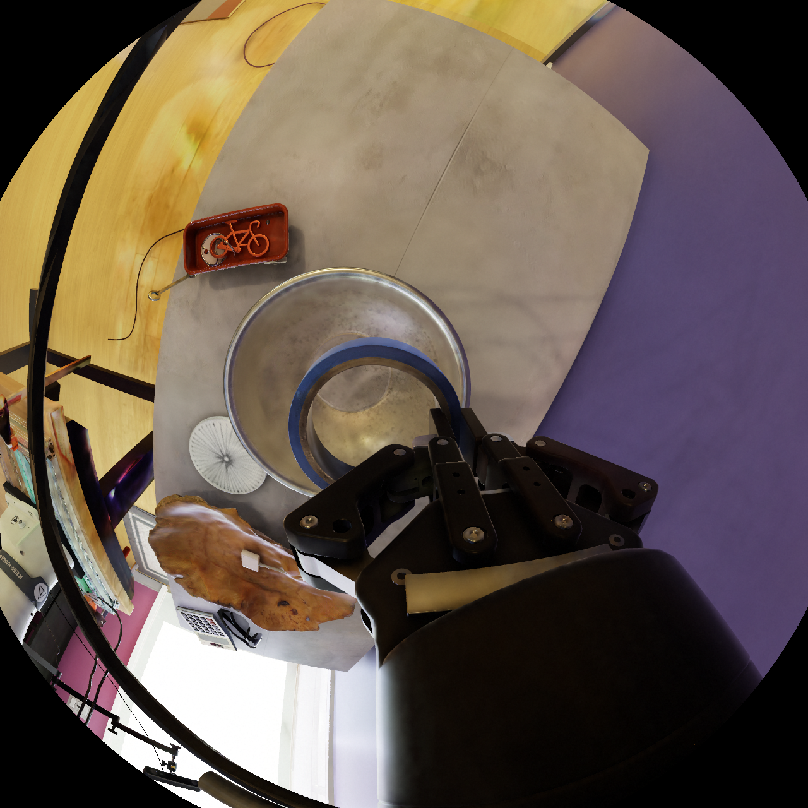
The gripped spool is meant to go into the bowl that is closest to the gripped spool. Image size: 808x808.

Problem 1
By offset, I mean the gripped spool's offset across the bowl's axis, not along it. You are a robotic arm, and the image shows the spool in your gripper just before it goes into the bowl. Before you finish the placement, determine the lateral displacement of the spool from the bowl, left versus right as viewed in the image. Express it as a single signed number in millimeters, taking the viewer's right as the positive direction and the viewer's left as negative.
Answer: +21.6 mm

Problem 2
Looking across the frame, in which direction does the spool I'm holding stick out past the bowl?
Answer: To the right.

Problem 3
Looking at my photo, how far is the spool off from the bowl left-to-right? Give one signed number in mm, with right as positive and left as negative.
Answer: +21.6 mm

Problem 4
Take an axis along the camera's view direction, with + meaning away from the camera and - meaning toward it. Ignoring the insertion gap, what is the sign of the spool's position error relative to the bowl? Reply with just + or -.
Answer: -

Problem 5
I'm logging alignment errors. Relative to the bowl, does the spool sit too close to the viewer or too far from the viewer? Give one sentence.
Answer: It sits too close to the viewer.

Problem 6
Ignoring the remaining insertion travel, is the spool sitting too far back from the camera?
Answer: No.
